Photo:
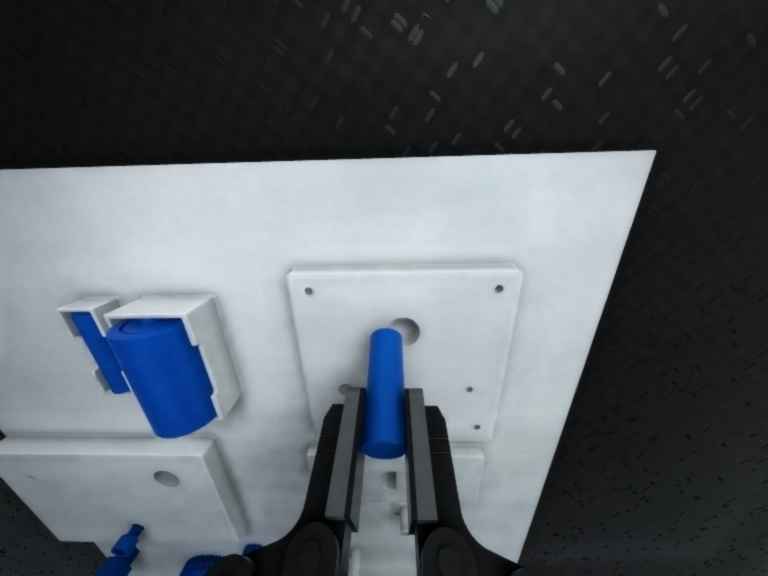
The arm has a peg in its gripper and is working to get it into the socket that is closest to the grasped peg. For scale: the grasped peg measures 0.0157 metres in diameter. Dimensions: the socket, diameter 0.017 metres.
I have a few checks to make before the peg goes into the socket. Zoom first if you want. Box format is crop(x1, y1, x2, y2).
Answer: crop(270, 280, 480, 490)
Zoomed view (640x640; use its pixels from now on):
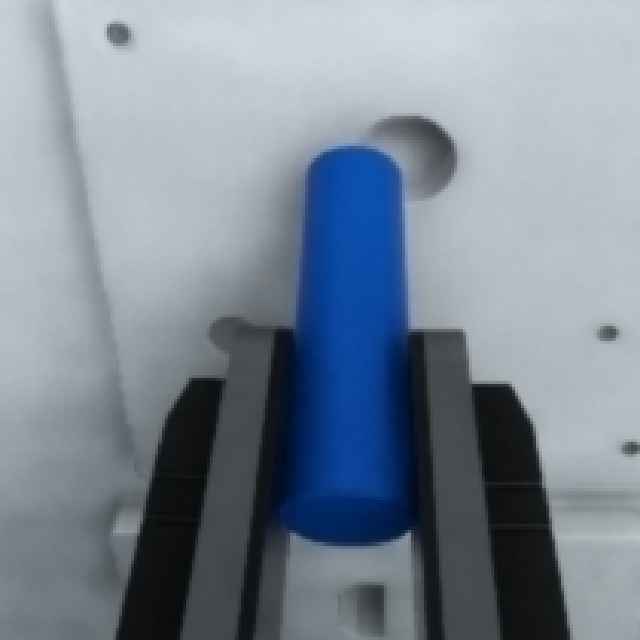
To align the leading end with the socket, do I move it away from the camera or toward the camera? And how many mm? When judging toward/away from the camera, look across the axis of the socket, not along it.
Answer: 0.6 mm away
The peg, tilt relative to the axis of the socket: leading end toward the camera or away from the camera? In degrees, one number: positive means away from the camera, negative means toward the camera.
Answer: -16
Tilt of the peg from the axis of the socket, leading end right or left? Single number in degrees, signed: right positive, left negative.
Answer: 0
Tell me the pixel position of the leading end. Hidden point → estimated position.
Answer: [353, 177]
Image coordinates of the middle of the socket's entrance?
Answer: [404, 161]
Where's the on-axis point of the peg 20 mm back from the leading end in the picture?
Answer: [352, 288]
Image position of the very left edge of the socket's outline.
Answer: [353, 162]
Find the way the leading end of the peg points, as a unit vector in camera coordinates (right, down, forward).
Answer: [0.02, -0.62, 0.79]
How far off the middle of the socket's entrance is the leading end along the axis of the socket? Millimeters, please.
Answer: 5.5 mm
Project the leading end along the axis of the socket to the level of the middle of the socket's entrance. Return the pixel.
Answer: [354, 159]
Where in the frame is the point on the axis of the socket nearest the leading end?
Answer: [406, 180]
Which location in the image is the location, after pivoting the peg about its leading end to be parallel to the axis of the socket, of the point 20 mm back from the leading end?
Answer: [351, 259]
